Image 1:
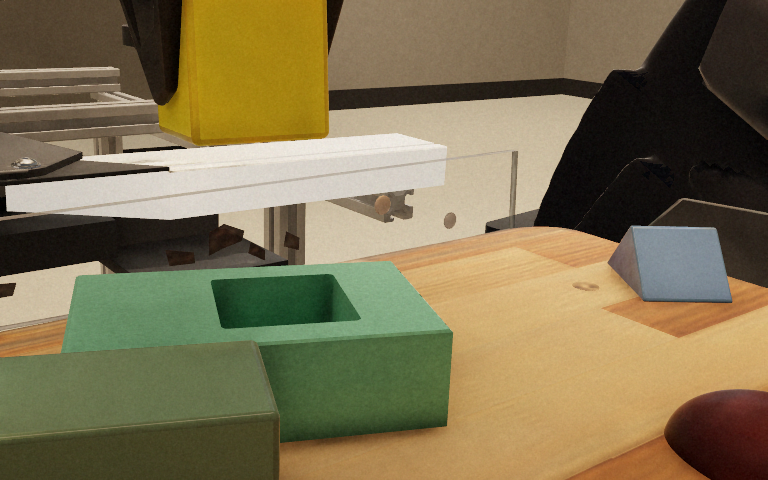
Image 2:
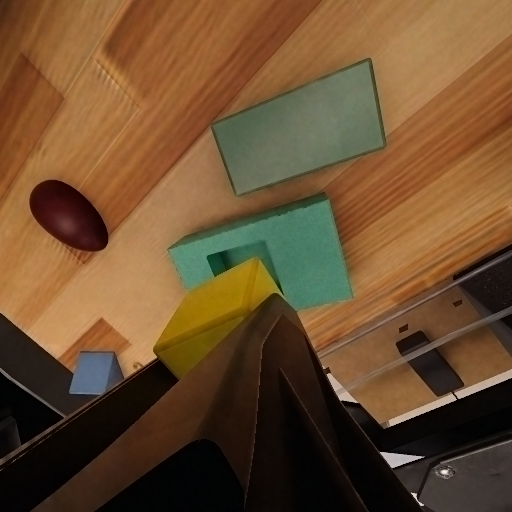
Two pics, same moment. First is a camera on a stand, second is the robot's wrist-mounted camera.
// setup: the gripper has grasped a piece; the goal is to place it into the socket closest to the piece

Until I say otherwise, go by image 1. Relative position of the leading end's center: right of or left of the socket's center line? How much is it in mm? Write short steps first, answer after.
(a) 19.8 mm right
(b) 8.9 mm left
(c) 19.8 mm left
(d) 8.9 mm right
Leading end at x=241, y=135, socket at x=282, y=298
Gap along the axis ≈ 39.5 mm
Pushed straight in, it lands at x=243, y=309
Its miss has a component of 39.1 px left
Scale that way ≈ 4.39 px/mm
Offset = 39.1 / 4.39 = 8.9 mm
=> b
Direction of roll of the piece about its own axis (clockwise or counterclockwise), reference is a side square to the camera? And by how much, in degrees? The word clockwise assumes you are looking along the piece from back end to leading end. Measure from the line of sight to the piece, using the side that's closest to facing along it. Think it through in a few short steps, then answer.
Across its leading end, its midline runs from x=174, y=139 to x=304, y=132
Square to the camera, that would run from x=172, y=137 to x=308, y=134
So it's rolled about 18° counterclockwise
=> 18° counterclockwise
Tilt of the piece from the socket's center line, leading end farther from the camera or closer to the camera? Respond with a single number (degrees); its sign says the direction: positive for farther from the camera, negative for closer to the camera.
-4
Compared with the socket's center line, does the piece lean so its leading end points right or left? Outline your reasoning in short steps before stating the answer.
Leading end at x=241, y=135
20 mm back along its center line: x=237, y=39
If it were straight, that would be at x=240, y=39
The difference has a component of 3.5 px left
At about 4.9 px/mm, that's 3.5 / 4.9 = 0.7 mm
Its back end leans asin(0.7 / 20) = 2° that way, so its leading end points right
=> Right
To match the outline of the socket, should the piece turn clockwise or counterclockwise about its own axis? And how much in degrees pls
12° clockwise
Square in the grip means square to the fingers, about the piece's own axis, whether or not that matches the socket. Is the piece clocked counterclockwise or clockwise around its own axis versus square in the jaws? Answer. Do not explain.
Clockwise
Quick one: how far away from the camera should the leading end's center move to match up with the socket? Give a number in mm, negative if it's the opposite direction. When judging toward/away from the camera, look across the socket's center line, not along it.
6.5
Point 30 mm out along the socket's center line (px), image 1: x=282, y=173
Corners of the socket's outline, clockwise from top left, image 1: x=210, y=279, x=332, y=273, x=362, y=320, x=221, y=329
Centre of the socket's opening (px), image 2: x=245, y=277
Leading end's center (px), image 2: x=244, y=306
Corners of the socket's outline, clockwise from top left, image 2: x=205, y=255, x=264, y=238, x=285, y=298, x=228, y=310
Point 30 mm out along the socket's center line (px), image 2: x=231, y=310
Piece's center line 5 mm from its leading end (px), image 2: x=242, y=315
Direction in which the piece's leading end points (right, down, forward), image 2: [0.10, -0.41, 0.90]
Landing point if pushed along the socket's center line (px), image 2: x=260, y=262
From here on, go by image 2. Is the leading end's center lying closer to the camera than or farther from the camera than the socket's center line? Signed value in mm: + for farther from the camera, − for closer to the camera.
-10.2
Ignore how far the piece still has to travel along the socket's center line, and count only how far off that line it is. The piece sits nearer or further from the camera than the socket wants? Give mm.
Nearer, 10.2 mm.
